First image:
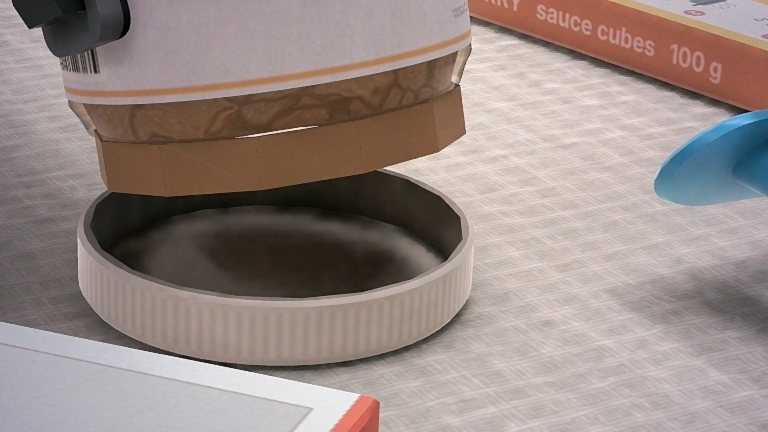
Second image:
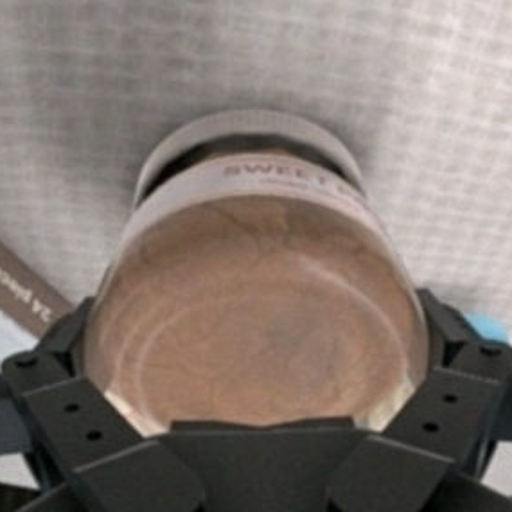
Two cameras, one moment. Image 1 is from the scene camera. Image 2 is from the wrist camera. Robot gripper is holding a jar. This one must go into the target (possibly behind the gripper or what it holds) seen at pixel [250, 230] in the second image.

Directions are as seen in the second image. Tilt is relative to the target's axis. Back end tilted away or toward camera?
toward
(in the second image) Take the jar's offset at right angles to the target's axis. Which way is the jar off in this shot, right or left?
It's off to the right.
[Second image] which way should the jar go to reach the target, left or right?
left
